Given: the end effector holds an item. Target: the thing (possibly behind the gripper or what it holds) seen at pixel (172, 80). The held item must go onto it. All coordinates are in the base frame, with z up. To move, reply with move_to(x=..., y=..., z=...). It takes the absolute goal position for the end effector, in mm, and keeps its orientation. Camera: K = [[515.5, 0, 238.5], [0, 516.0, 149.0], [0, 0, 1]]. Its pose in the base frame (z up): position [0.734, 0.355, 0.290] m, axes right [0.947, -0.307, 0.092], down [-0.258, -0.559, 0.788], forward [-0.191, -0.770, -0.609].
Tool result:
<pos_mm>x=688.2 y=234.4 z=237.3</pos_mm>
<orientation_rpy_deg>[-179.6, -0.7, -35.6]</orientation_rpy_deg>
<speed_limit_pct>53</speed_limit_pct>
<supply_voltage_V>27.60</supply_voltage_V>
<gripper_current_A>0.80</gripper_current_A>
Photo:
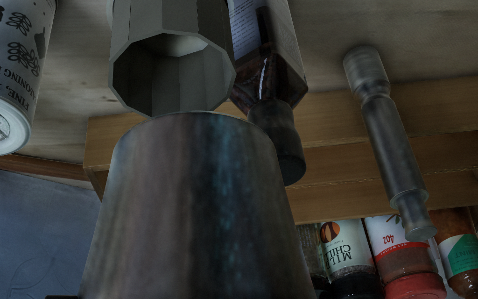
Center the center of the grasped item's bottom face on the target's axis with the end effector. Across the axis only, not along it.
move_to(x=682.5, y=236.9, z=237.3)

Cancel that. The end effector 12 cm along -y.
move_to(x=688.2, y=114.4, z=237.3)
